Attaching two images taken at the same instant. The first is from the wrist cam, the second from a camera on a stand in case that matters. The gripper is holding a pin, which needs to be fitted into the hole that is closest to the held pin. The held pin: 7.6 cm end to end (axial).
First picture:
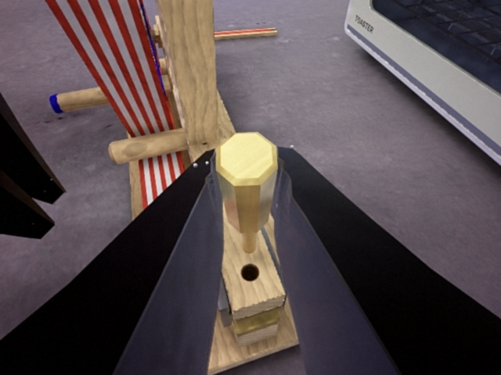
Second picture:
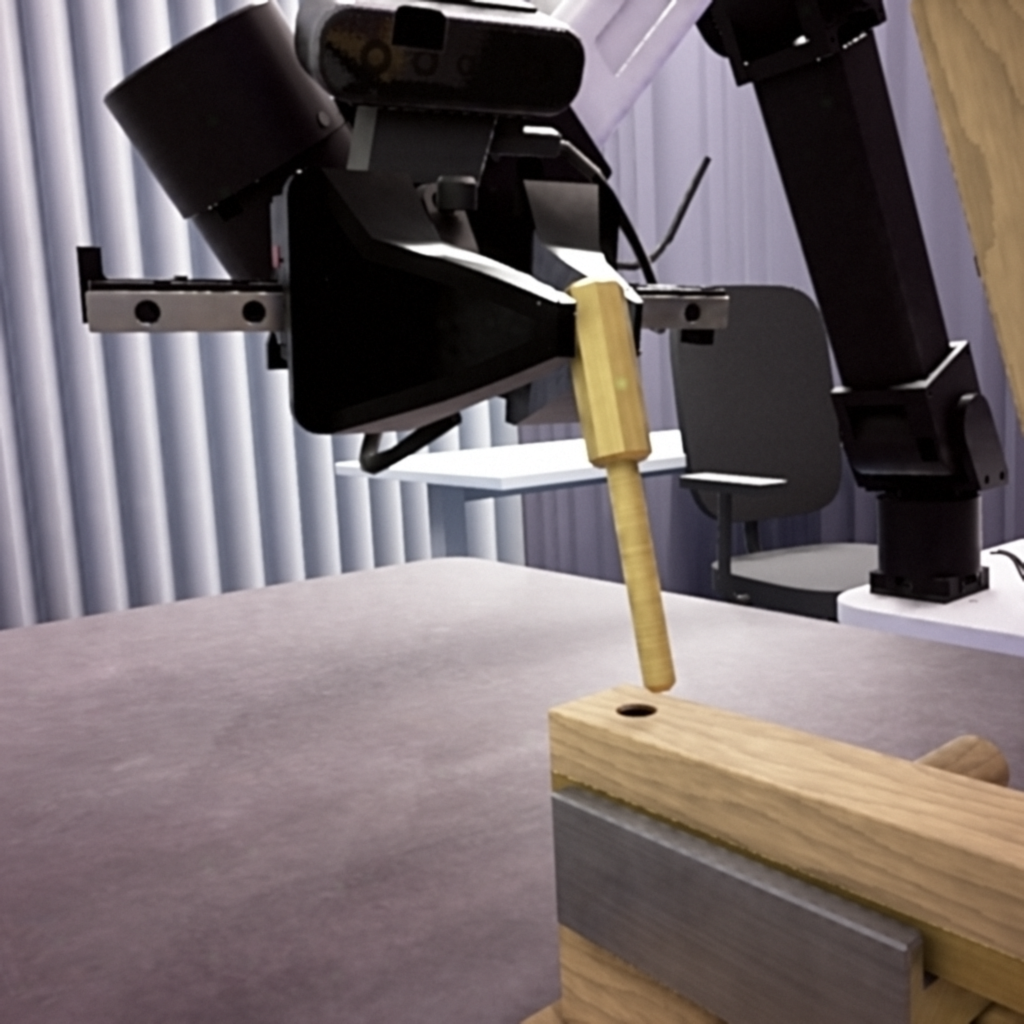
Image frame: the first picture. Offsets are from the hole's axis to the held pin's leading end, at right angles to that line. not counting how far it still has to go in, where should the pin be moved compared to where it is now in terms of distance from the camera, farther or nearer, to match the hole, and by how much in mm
nearer, 8.6 mm
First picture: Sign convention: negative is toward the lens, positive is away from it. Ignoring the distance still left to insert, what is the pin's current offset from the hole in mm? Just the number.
8.6
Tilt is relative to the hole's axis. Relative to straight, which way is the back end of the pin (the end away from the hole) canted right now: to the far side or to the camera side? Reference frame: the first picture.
Camera side
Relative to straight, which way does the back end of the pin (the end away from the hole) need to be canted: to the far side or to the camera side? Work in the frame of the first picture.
Far side
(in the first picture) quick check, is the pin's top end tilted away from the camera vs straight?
no
